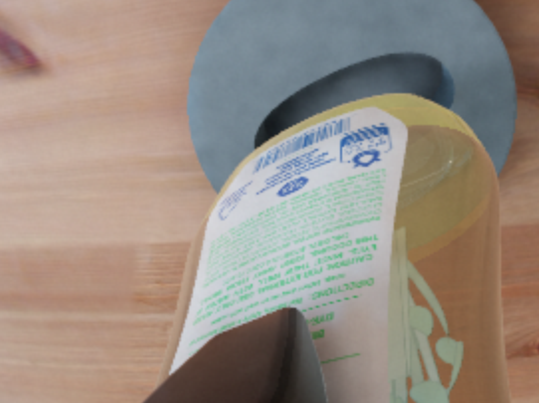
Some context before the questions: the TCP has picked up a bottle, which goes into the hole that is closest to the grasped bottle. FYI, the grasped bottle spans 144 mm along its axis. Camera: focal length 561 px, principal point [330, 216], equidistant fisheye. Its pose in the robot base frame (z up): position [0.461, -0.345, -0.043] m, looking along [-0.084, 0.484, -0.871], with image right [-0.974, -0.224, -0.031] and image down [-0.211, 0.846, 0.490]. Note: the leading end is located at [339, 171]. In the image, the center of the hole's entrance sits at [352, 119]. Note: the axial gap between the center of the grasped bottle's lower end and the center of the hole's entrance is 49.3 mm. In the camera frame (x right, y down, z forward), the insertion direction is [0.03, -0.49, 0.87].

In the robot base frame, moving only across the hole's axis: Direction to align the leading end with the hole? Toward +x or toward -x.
-x
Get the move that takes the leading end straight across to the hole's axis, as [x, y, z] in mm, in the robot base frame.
[-4.3, 1.3, 0.0]
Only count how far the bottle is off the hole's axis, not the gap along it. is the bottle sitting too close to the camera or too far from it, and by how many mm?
too close to the camera, 2.3 mm
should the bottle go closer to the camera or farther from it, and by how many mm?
farther from the camera, 2.3 mm
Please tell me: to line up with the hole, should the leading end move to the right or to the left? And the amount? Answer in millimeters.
3.9 mm right
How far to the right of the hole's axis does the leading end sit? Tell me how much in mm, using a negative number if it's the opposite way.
-3.9
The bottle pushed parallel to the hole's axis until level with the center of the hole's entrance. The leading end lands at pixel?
[341, 113]
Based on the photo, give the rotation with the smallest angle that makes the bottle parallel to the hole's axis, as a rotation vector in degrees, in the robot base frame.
[1, 0, 0]
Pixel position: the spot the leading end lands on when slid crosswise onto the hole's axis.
[353, 178]
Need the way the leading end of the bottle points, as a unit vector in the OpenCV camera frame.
[0.04, -0.50, 0.86]
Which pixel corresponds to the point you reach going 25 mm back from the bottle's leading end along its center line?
[336, 215]
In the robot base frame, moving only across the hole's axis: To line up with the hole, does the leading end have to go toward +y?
yes
